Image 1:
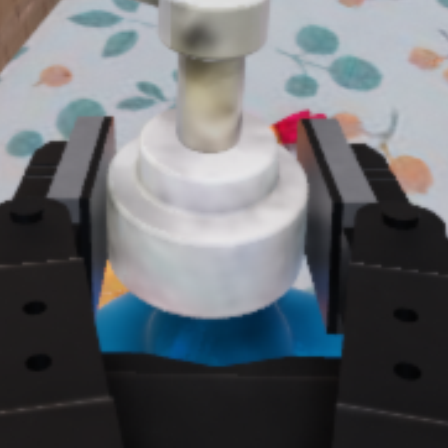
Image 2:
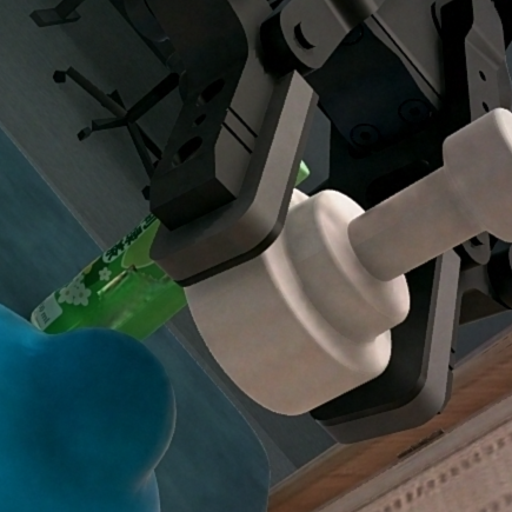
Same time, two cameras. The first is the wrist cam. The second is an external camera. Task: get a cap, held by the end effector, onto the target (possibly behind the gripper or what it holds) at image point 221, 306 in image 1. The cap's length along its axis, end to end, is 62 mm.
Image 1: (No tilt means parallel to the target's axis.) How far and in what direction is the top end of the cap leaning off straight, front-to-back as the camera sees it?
14° away from the camera
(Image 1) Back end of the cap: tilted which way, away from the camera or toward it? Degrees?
Away from the camera, 14°
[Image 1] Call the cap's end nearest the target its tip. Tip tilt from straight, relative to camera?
14° toward the camera.
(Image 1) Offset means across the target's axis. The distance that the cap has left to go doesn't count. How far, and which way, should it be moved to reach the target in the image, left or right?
3.9 mm right
